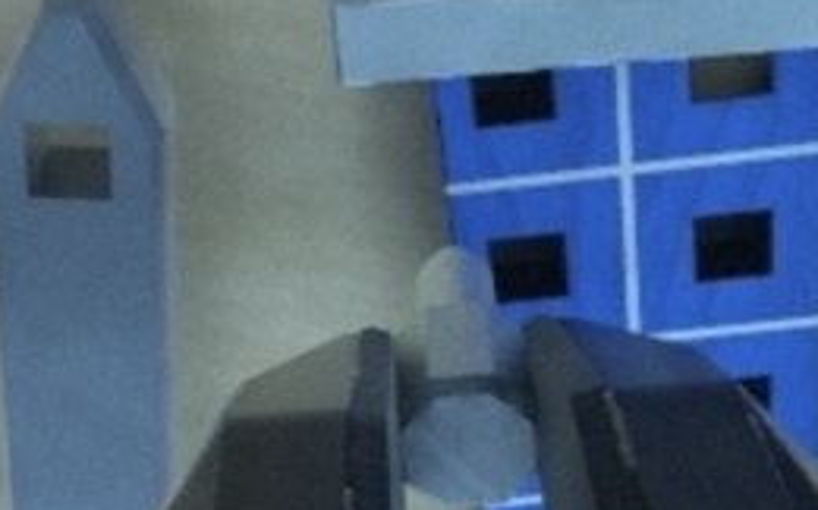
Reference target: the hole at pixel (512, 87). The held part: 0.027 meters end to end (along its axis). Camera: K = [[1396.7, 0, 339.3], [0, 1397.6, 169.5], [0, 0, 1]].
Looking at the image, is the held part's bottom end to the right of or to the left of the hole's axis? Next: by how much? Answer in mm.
8.1 mm left

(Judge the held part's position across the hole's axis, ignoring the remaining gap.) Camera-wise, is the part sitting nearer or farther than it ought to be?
farther

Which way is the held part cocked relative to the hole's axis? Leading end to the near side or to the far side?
far side

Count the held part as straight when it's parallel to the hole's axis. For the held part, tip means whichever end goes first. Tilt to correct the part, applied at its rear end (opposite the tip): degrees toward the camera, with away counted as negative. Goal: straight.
-5°

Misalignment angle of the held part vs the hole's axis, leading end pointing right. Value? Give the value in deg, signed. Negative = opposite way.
0
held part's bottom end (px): (453, 266)
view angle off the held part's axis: 28°
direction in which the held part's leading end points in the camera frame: [0.04, -0.41, 0.91]
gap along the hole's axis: 25.9 mm
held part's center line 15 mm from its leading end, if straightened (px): (464, 370)
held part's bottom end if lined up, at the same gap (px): (541, 218)
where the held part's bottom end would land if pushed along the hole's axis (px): (439, 130)
